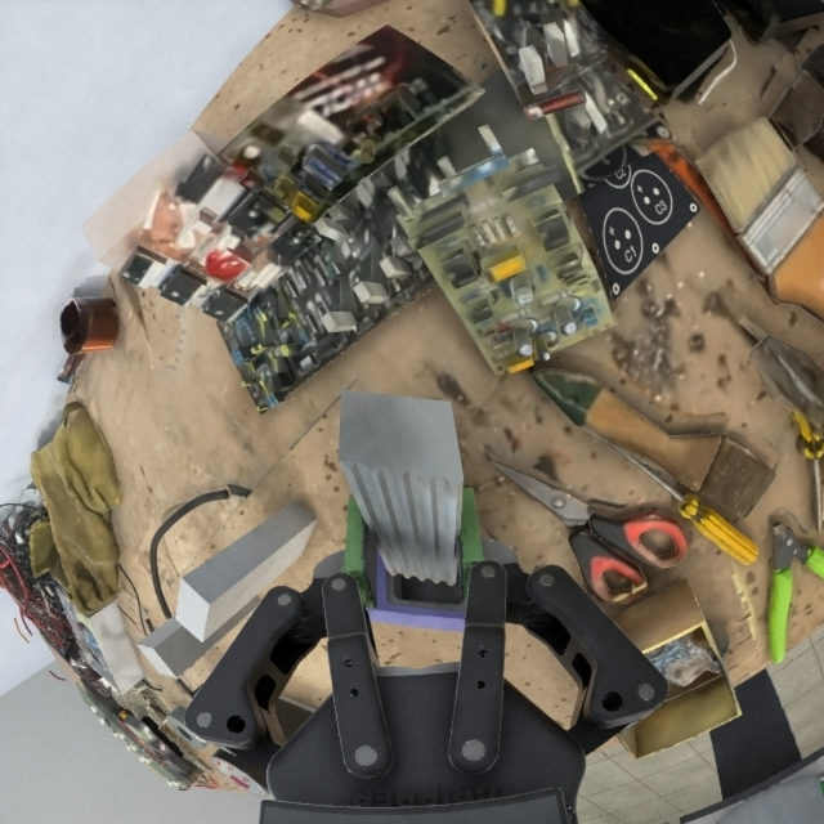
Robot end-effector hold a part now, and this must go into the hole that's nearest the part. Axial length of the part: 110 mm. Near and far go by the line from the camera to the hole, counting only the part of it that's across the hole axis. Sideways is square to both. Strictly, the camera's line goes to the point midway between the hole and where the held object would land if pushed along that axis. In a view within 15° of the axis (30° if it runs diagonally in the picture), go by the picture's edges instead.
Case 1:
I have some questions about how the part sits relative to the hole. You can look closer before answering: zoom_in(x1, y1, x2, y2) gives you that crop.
zoom_in(220, 360, 540, 680)
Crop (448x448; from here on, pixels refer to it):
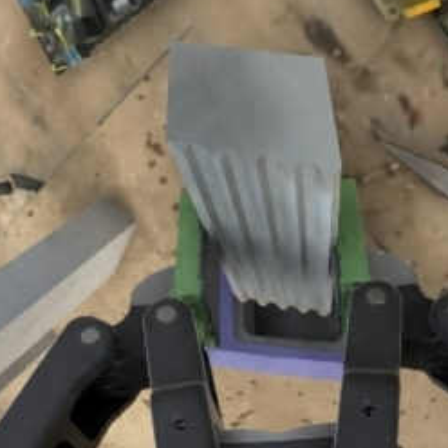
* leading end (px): (278, 272)
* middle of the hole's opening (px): (287, 303)
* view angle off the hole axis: 29°
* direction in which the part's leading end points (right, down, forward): [0.08, 0.62, 0.78]
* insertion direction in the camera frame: [0.27, 0.73, 0.63]
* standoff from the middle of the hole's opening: 7.3 mm
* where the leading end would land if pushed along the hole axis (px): (283, 281)
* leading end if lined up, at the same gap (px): (282, 295)
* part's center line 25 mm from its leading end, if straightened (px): (259, 238)

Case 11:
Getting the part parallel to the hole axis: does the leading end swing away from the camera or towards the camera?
towards

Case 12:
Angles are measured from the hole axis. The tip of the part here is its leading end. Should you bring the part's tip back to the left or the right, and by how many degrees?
The right, 6°

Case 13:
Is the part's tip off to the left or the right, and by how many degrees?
The left, 6°

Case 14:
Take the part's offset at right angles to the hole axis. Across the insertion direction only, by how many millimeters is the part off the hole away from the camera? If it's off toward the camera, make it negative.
+9.4 mm

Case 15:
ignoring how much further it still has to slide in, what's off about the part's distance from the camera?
it's too far
